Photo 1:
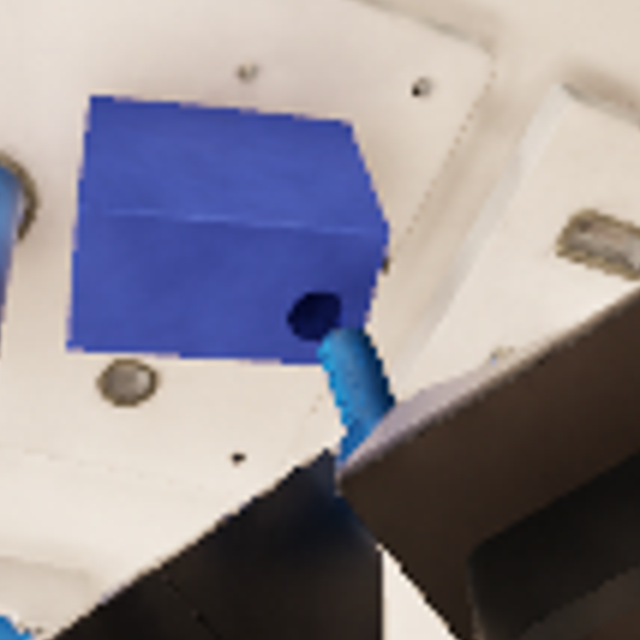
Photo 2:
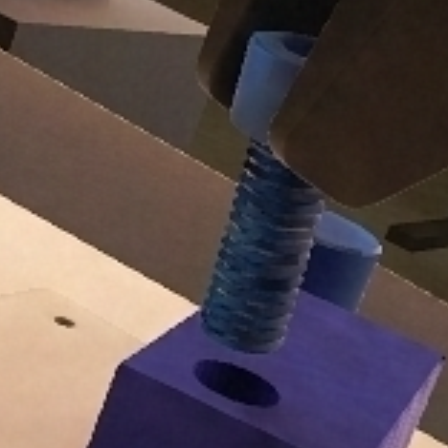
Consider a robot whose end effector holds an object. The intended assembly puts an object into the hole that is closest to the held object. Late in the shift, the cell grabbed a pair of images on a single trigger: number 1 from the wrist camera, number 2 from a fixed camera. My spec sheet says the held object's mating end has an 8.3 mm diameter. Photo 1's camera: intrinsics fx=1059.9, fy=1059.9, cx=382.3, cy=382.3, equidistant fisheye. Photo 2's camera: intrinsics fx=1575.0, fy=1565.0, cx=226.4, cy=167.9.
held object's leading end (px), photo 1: (345, 346)
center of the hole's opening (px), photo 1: (317, 316)
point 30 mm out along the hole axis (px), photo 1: (351, 455)
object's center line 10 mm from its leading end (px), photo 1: (362, 394)
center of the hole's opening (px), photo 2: (235, 383)
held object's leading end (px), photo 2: (240, 333)
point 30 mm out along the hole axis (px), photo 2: (346, 99)
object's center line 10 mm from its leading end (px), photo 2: (267, 237)
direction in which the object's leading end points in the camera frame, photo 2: [-0.25, 0.92, 0.31]
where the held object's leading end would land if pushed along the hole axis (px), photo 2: (218, 389)
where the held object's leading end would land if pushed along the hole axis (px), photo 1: (339, 321)

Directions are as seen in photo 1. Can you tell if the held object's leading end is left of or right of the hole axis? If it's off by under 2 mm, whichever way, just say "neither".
right

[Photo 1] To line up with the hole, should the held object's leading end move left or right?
left

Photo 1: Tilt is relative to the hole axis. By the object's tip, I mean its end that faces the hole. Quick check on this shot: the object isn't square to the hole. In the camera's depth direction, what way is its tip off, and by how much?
Toward the camera, 6°

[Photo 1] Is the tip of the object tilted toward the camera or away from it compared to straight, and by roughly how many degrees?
Toward the camera, 6°

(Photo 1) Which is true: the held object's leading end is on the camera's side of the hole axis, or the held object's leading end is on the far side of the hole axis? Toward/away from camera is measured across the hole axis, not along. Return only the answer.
far side

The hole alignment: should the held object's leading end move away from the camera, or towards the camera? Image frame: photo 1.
towards

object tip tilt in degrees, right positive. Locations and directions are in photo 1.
-3

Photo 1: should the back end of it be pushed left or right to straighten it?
left
